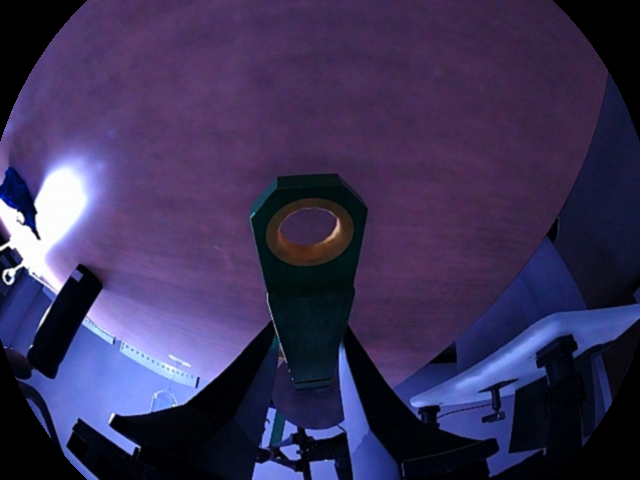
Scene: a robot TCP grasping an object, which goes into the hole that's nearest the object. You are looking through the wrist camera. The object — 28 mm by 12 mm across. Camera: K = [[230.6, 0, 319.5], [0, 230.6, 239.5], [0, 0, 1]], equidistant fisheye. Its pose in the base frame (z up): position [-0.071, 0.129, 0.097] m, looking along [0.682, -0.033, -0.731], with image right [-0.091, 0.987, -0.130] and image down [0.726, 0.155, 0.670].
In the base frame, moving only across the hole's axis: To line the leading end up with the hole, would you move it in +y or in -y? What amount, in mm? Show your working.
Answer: Move right ≈ -0.2 mm, along [-0.17, 0.98, -0.13]
Move down in the image ≈ 0.7 mm, along [-0.02, 0.13, 0.99]
y: -0.2 × 0.98 + 0.7 × 0.13 = -0.1 mm
Answer: -y, 0.1 mm

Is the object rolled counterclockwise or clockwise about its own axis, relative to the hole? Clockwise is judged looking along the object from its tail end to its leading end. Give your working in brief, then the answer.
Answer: Across its leading end, its midline runs from (296, 385) to (328, 381)
Matched to the hole, that would run from (296, 381) to (328, 385)
So it's rolled about 16° counterclockwise
Answer: counterclockwise

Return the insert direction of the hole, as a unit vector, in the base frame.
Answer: [0.99, 0.17, 0.00]

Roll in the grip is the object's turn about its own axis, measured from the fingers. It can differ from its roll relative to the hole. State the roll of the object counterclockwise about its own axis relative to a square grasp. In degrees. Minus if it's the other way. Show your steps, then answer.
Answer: Across its leading end, its midline runs from (296, 385) to (328, 381)
Square in the fingers, that would run from (296, 382) to (328, 384)
So it's rolled about 11° counterclockwise
Answer: +11

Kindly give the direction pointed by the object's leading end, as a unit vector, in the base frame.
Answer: [1.00, 0.07, 0.02]

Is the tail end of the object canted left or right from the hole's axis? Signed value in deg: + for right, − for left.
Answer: +6

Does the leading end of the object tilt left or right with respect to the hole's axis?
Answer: left

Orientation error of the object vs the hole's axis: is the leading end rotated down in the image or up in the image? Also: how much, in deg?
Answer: 0 degrees

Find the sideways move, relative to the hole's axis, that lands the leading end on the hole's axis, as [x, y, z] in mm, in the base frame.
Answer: [0.0, -0.1, 0.7]
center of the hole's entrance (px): (314, 387)
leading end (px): (312, 383)
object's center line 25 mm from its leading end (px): (312, 376)
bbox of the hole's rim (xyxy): [297, 379, 330, 396]
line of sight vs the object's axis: 13 degrees
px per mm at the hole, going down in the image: 1.0
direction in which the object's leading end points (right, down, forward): [-0.02, 0.75, 0.66]
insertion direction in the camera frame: [0.08, 0.74, 0.67]

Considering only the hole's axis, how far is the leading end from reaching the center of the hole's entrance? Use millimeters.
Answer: Can't tell exactly from nearly end-on: probably 0 to 23 mm. A side view would settle it.
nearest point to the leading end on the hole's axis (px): (312, 384)
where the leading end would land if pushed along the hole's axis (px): (314, 387)
